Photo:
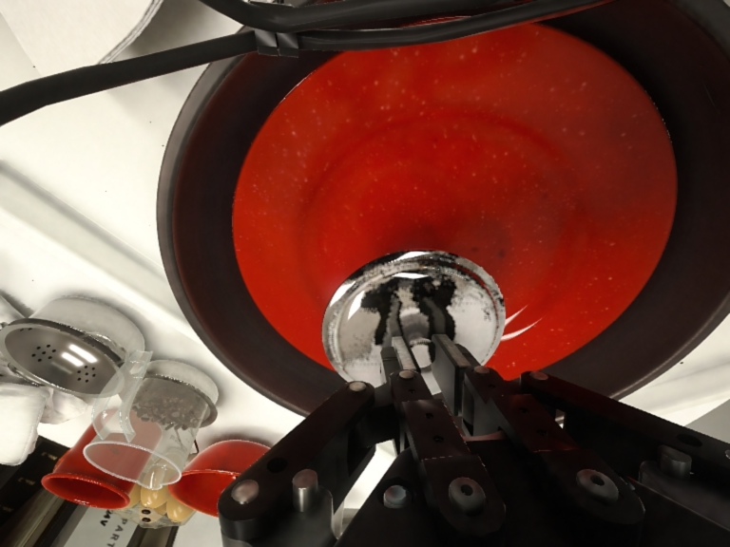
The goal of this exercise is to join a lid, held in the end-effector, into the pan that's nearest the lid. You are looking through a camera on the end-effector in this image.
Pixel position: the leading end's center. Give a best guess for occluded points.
[413, 332]
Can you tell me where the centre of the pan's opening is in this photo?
[434, 311]
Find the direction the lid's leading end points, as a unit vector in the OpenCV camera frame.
[-0.06, -0.47, 0.88]
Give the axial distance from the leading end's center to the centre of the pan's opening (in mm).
18.7
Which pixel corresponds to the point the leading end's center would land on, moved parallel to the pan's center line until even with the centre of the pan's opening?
[412, 308]
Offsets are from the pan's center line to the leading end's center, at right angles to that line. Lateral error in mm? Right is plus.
-12.5 mm
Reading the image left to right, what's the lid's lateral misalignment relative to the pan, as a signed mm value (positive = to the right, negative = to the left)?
-12.5 mm
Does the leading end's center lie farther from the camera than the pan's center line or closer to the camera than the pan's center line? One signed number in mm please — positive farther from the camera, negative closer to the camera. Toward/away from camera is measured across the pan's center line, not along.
-3.7
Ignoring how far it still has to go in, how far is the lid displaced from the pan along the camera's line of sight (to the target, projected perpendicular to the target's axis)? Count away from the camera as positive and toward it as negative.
-3.7 mm
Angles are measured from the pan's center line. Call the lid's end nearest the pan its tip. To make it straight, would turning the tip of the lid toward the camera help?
Yes
